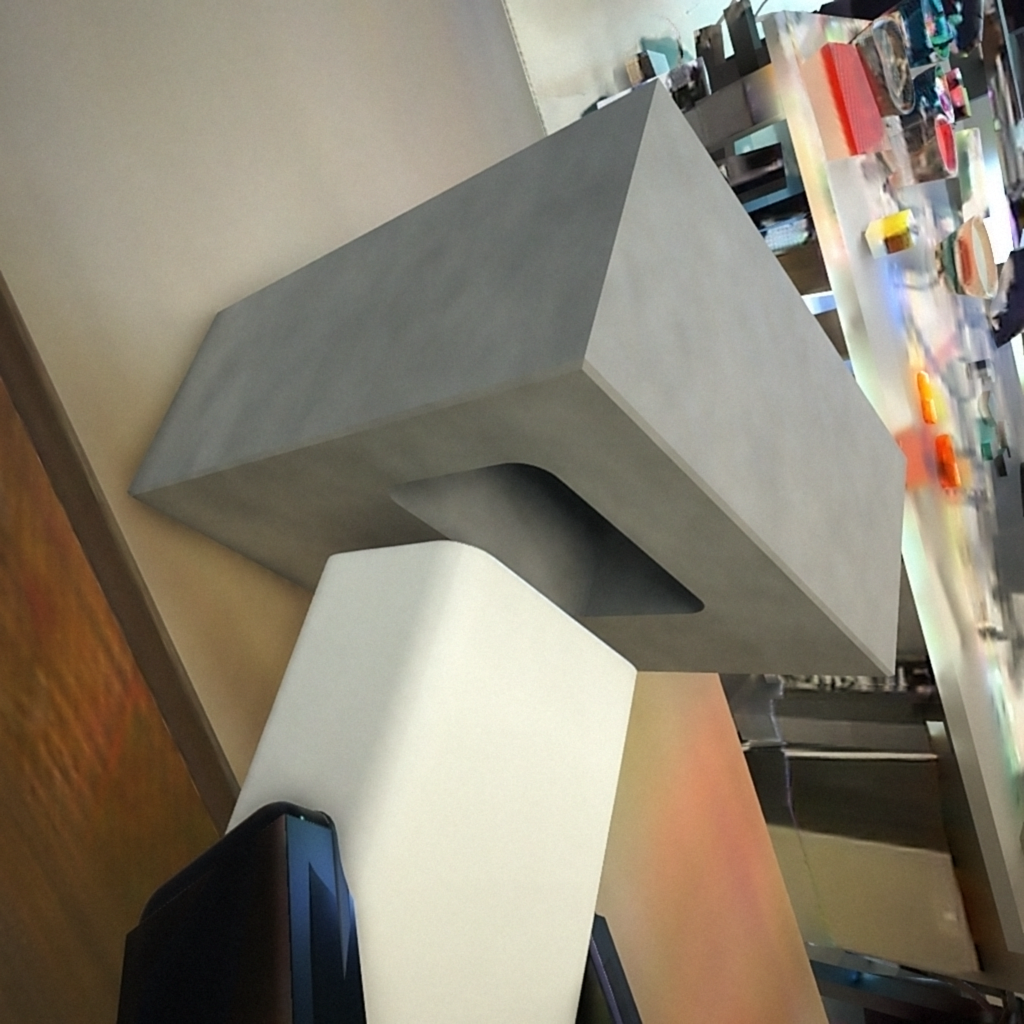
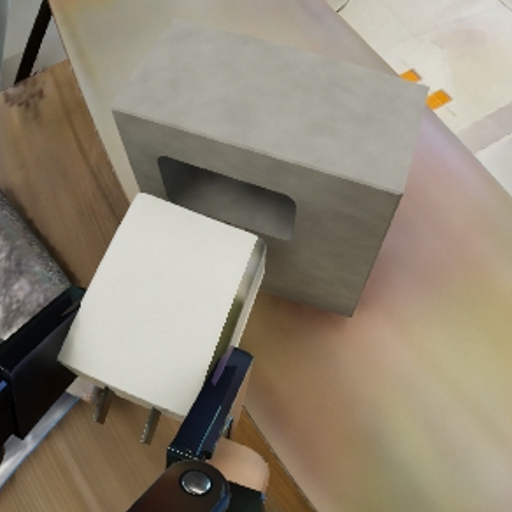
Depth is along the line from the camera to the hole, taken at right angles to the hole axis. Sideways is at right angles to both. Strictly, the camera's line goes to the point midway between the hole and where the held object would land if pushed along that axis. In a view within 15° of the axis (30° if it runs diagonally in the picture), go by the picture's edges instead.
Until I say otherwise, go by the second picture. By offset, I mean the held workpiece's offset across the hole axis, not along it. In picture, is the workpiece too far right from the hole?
No

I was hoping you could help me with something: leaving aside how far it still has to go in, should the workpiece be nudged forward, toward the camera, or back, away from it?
forward

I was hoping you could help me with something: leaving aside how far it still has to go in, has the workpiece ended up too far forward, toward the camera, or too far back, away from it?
back

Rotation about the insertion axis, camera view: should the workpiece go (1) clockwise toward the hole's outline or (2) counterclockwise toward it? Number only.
2
